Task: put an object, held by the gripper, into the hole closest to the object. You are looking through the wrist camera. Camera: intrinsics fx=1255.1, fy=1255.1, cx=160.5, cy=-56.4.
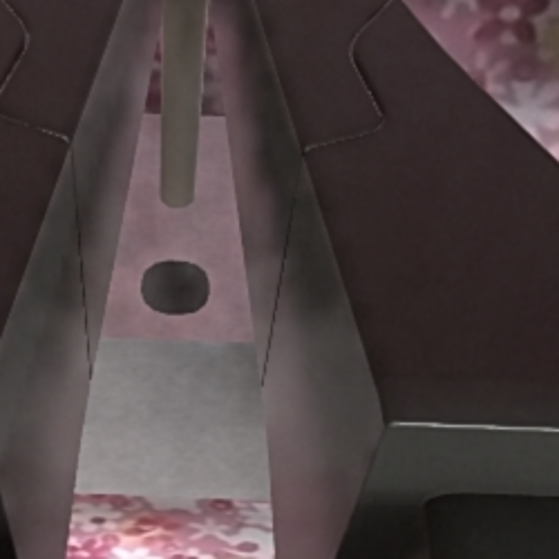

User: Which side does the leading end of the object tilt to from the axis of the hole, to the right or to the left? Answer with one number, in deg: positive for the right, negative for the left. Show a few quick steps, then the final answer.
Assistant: Leading end at (177, 197)
20 mm back along its center line: (182, 73)
If it were straight, that would be at (182, 73)
The difference has a component of 0.3 px to the right
At about 8.79 px/mm, that's 0.3 / 8.79 = 0.0 mm
Its tail end leans asin(0.0 / 20) = 0° that way
=> 0
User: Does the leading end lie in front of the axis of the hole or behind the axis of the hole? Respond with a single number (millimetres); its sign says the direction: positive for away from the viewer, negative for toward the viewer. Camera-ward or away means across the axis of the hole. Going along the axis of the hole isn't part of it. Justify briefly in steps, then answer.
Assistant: Leading end at (177, 197), hole at (175, 287)
Gap along the axis ≈ 19.0 mm
Pushed straight in, it lands at (173, 300)
Its miss has a component of 13.2 px toward the viewer
Scale that way ≈ 6.02 px/mm
Offset = 13.2 / 6.02 = 2.2 mm
=> -2.2
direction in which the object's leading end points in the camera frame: [-0.02, 0.82, 0.57]
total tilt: 0°
